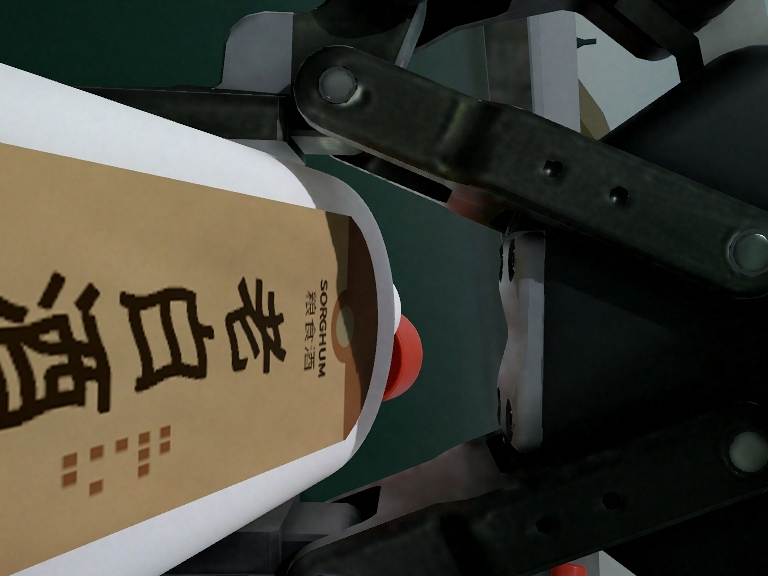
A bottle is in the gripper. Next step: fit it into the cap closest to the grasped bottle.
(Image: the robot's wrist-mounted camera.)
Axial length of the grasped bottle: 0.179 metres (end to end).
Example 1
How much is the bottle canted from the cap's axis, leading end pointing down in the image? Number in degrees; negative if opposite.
-1.6
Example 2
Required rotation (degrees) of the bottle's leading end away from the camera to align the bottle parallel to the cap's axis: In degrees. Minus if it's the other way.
-2.0
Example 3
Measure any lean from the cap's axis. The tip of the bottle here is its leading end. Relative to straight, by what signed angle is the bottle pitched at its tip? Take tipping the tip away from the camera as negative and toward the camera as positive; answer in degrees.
-2.0°
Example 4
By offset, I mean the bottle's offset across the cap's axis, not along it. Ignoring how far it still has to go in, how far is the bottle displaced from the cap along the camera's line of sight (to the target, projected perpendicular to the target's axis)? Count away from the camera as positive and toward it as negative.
-7 mm
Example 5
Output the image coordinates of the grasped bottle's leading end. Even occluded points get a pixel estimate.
(360, 309)
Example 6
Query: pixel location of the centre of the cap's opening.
(356, 356)
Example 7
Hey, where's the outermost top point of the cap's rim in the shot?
(352, 310)
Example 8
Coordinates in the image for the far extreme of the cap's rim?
(314, 360)
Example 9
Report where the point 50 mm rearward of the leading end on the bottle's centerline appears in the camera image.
(270, 316)
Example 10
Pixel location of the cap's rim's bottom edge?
(360, 403)
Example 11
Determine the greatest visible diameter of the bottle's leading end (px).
88 px
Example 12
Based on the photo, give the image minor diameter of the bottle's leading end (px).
81 px
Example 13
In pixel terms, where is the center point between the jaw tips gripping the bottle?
(29, 326)
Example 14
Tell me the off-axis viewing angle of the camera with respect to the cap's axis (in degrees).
24.6°
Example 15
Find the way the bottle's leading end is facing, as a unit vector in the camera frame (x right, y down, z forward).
[0.34, 0.00, 0.94]
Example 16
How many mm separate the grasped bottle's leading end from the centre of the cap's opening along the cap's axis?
10 mm
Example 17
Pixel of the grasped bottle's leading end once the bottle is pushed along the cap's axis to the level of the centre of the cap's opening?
(375, 309)
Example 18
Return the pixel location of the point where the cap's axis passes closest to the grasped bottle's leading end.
(340, 359)
